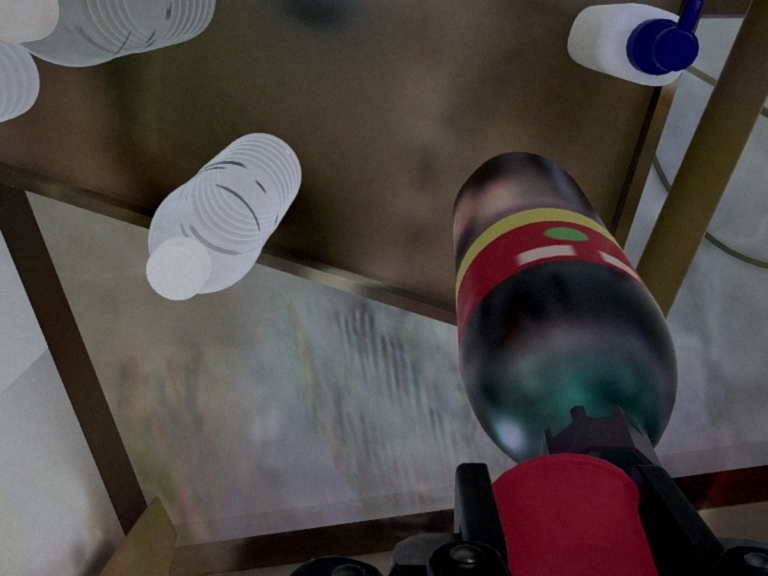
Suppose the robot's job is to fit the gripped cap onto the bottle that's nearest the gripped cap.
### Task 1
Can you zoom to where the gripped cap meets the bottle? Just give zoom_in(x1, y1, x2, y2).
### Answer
zoom_in(320, 136, 760, 576)
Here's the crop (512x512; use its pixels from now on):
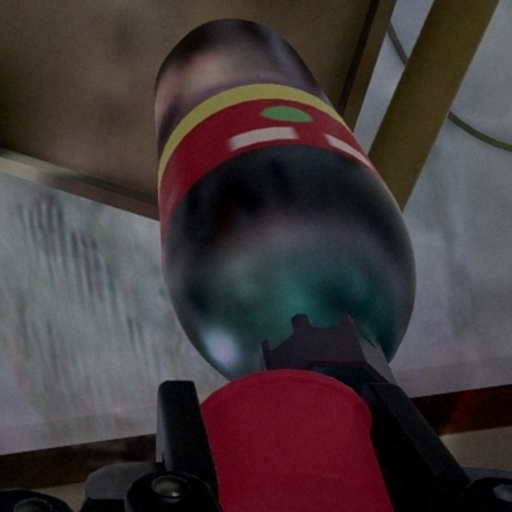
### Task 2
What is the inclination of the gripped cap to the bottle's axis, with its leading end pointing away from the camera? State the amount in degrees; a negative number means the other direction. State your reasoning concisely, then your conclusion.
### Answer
If it were straight, the gripped cap would be seen about 39° from end-on
It's seen about 48° from end-on
Its tail end leans 48 - 39 = 9° farther from the camera, so its leading end points closer to the camera
Answer: -9
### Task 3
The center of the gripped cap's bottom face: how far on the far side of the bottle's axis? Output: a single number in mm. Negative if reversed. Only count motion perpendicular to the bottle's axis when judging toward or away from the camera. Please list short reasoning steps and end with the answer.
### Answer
Leading end at [278, 437], bottle at [334, 415]
Gap along the axis ≈ 13.7 mm
Pushed straight on, it lands at [267, 391]
Its miss has a component of 38.4 px closer to the camera
Scale that way ≈ 4.37 px/mm
Offset = 38.4 / 4.37 = 8.8 mm
Answer: -8.8
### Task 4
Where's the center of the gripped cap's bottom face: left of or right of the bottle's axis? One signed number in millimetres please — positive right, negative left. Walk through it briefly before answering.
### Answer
Leading end at [278, 437], bottle at [334, 415]
Gap along the axis ≈ 13.7 mm
Pushed straight on, it lands at [267, 391]
Its miss has a component of 57.0 px left
Scale that way ≈ 5.31 px/mm
Offset = 57.0 / 5.31 = 10.7 mm
Answer: -10.7
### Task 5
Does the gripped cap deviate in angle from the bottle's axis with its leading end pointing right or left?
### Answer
right
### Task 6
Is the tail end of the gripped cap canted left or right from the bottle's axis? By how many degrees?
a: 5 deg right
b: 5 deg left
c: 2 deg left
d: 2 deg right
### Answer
c
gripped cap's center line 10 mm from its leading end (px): [288, 482]
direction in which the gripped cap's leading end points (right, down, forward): [0.04, -0.51, 0.86]
